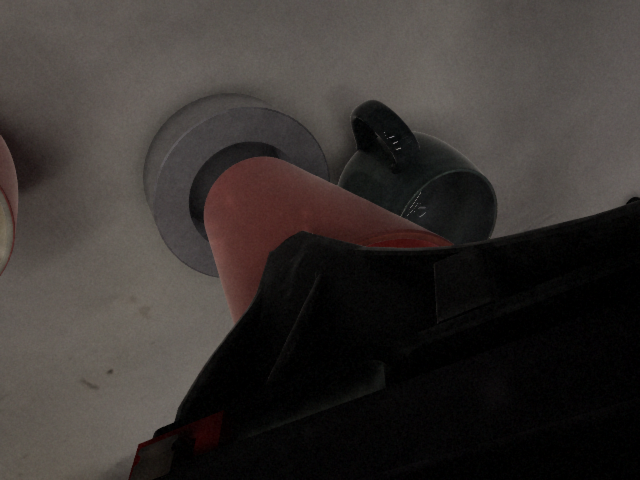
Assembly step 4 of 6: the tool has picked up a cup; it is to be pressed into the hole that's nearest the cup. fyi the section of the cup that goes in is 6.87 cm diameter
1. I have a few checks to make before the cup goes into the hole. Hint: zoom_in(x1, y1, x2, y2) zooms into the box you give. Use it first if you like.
zoom_in(130, 90, 340, 300)
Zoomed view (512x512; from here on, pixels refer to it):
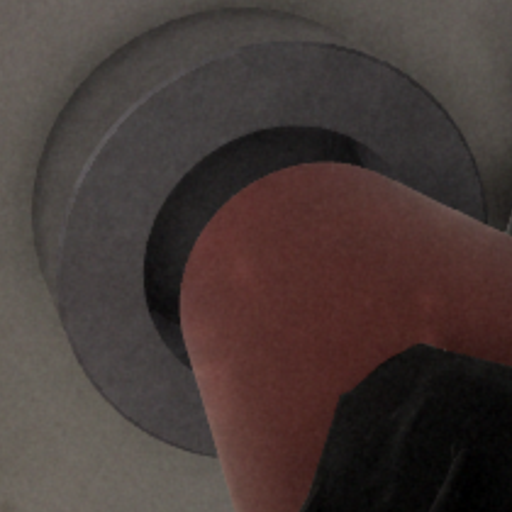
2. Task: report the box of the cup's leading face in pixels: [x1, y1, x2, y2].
[178, 160, 435, 410]
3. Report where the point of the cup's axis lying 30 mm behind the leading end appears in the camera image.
[358, 344]
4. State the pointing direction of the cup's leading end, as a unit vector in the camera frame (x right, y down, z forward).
[-0.41, -0.41, 0.81]
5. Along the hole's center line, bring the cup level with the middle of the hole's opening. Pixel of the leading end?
[272, 243]
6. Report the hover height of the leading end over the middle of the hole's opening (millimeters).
30.9 mm
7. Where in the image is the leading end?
[312, 290]
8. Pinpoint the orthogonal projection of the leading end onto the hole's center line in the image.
[328, 314]
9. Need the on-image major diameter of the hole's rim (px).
286 px
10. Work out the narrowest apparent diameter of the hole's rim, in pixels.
255 px
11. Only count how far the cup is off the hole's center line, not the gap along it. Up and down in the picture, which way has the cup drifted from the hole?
Up
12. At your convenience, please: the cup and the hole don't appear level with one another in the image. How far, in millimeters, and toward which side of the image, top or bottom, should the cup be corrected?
Toward the bottom, 6.5 mm
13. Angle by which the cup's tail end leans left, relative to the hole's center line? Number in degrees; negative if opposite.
0
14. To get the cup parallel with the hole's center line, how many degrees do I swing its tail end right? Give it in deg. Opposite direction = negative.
0
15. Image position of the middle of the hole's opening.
[287, 266]
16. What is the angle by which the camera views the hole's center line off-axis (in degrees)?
27°
